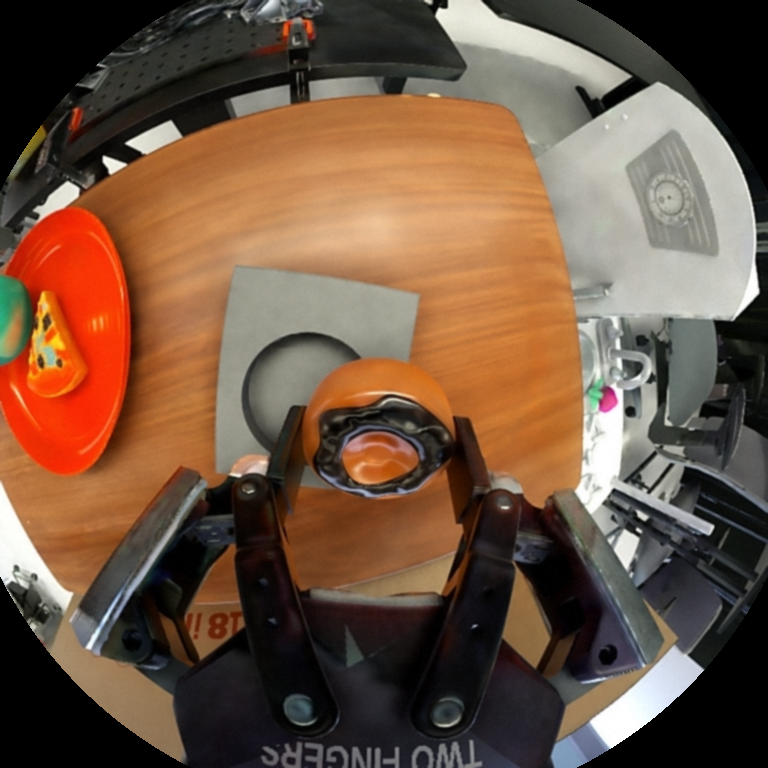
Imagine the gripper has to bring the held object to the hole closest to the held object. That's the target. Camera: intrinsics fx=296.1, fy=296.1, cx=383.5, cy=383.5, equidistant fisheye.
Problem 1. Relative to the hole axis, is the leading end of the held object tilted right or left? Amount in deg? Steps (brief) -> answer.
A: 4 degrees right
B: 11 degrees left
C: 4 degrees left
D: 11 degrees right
Leading end at [379, 416]
20 mm back along its center line: [377, 449]
If it were straight, that would be at [388, 431]
The difference has a component of 9.8 px left
At about 2.66 px/mm, that's 9.8 / 2.66 = 3.7 mm
Its back end leans asin(3.7 / 20) = 11° that way, so its leading end points right
Answer: D
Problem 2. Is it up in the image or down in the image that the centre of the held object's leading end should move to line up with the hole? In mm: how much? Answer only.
Up, 3.9 mm
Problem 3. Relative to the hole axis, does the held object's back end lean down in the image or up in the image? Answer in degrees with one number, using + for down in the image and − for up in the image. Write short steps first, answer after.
Leading end at [379, 416]
20 mm back along its center line: [377, 449]
If it were straight, that would be at [388, 431]
The difference has a component of 19.2 px down in the image
At about 2.52 px/mm, that's 19.2 / 2.52 = 7.6 mm
Its back end leans asin(7.6 / 20) = 22° that way, so its leading end points up in the image
Answer: 22
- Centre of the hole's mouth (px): [308, 402]
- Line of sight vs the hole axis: 13 degrees
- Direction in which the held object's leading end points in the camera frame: [0.01, -0.53, 0.85]
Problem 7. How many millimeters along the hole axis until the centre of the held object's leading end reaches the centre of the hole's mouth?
Can't tell exactly when looking along the axis: probably 4 to 19 mm. A look from the side would help.
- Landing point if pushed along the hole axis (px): [373, 407]
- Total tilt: 25 degrees
